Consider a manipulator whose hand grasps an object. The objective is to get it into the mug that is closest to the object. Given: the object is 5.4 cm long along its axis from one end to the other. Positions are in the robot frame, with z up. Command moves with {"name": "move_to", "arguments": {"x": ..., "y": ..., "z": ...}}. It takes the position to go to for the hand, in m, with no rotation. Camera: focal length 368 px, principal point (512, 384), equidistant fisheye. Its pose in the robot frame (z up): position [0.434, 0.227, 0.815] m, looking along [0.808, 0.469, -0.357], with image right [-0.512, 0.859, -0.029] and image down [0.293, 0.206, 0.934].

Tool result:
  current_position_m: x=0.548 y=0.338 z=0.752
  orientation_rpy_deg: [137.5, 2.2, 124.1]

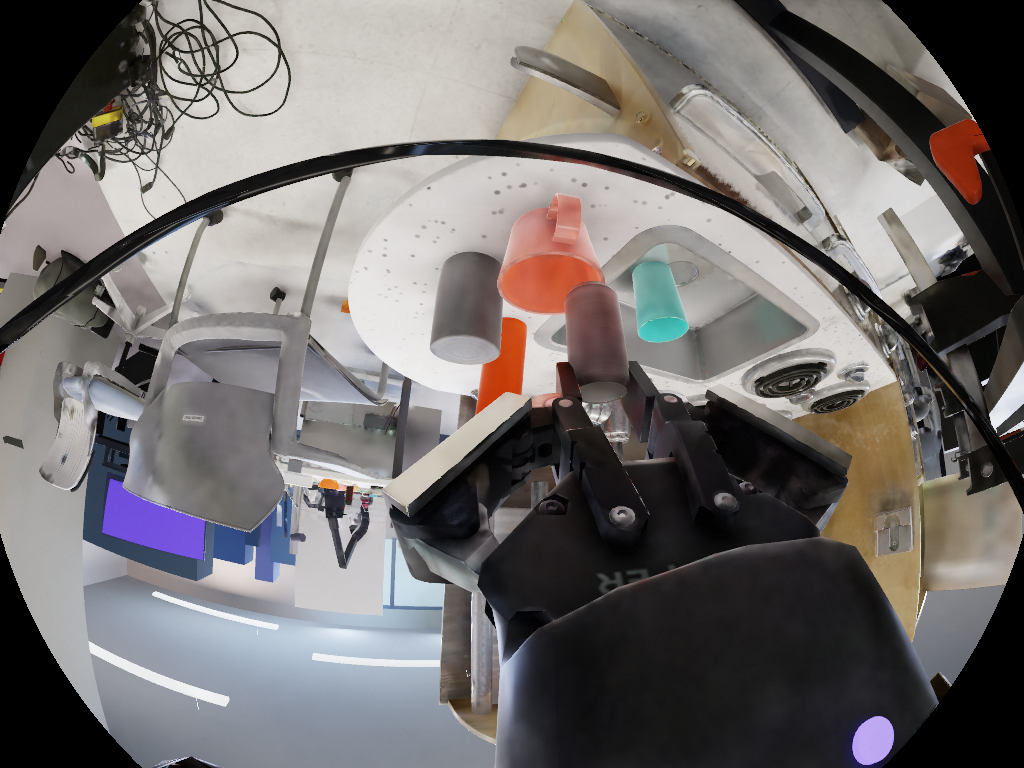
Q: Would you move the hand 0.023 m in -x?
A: {"name": "move_to", "arguments": {"x": 0.525, "y": 0.338, "z": 0.752}}
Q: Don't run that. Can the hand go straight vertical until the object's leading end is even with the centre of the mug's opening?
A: {"name": "move_to", "arguments": {"x": 0.548, "y": 0.338, "z": 0.741}}
